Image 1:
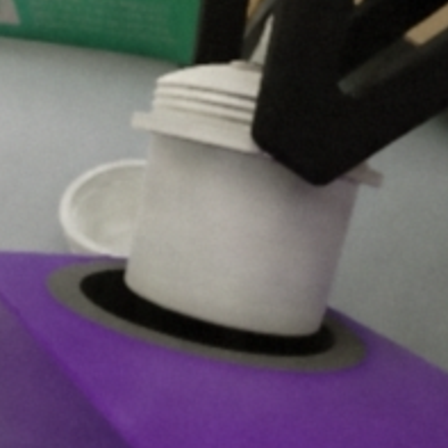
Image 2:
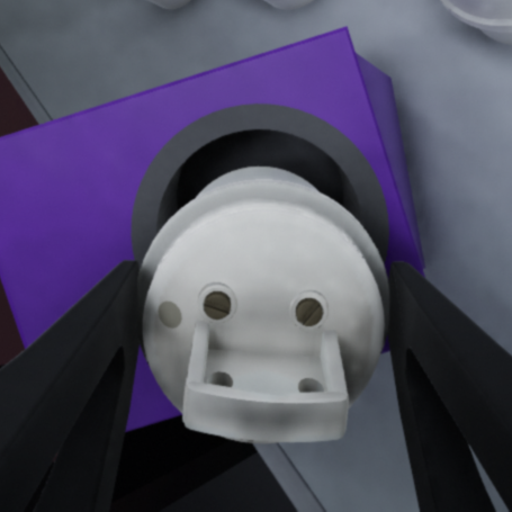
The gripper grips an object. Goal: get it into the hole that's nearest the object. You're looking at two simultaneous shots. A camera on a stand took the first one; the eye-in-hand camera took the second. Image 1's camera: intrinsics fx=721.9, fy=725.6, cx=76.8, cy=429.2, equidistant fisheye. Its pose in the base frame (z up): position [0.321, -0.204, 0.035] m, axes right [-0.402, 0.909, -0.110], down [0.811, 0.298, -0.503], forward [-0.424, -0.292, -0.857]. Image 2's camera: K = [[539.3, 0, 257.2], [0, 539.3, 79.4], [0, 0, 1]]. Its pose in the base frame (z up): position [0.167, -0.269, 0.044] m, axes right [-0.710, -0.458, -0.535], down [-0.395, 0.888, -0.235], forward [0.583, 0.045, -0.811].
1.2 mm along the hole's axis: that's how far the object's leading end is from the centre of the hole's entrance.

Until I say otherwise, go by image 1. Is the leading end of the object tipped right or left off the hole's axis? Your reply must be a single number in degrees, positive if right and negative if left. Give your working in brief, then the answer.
Leading end at (222, 302)
30 mm back along its center line: (256, 155)
If it were straight, that would be at (253, 154)
The difference has a component of 2.7 px right
At about 5.24 px/mm, that's 2.7 / 5.24 = 0.5 mm
Its rear end leans asin(0.5 / 30) = 1° that way, so its leading end points left
=> -1
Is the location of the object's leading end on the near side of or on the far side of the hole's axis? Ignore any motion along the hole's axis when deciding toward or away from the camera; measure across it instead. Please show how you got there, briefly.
Image 1: leading end at (222, 302), hole at (208, 306)
Image 2: leading end at (259, 244), hole at (259, 232)
Let g be the gap along the axis, d the offset away from image 1's camera, and s the offset to the right in image 1
s ≈ 2.5 mm
In image 1 it looks 1.4 mm out along the axis: 0.97 g + 0.25 d = 1.4
In image 2 it looks 0.0 mm across the axis (right is positive): 0.96 d - 0.3 s = 0.0
Solving: g = 1.2 mm, d = 0.8 mm
=> Far side
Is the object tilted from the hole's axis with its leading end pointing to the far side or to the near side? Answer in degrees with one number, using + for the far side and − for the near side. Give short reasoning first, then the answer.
If it were straight, the object would be seen about 76° from end-on
It's seen about 78° from end-on
Its rear end leans 78 - 76 = 2° to the far side, so its leading end points to the near side
=> -2
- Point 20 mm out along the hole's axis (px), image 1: (229, 208)
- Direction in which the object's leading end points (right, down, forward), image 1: [-0.17, 0.89, 0.41]
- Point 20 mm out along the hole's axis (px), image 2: (259, 262)
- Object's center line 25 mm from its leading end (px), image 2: (261, 290)
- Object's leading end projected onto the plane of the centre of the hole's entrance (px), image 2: (259, 242)
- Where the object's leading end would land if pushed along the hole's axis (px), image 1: (221, 308)
